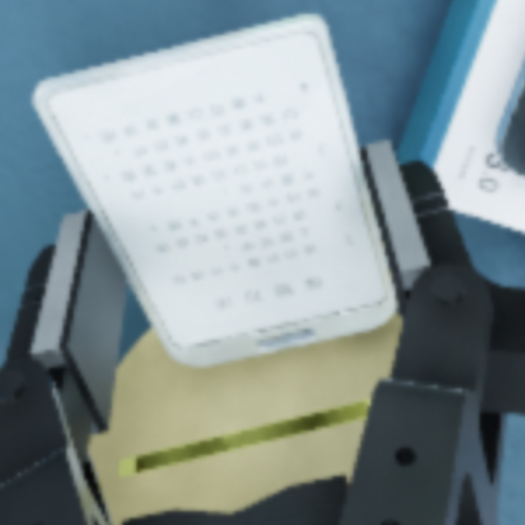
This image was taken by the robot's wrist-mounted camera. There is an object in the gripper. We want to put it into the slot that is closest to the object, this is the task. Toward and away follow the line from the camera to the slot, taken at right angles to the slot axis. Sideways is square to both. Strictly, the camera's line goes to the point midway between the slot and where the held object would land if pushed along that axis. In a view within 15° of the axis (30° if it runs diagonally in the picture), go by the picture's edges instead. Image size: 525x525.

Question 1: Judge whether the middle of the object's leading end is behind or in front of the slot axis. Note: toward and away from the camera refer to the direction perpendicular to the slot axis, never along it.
Behind
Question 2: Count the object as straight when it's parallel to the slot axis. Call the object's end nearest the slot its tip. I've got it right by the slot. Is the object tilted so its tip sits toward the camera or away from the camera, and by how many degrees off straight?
Tip away from the camera, 3°
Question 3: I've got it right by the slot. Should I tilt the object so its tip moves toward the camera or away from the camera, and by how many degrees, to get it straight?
Tip toward the camera, 3°
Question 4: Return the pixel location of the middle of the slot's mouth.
(252, 436)
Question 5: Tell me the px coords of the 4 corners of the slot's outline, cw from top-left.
(135, 457), (372, 399), (375, 414), (134, 473)
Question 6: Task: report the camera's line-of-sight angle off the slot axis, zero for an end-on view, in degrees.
33
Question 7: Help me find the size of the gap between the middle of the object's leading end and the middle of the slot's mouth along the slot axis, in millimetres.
2.3
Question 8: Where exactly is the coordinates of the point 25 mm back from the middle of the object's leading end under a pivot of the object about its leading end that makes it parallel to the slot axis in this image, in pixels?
(257, 280)
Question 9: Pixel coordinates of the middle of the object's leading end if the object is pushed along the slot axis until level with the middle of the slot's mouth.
(291, 349)
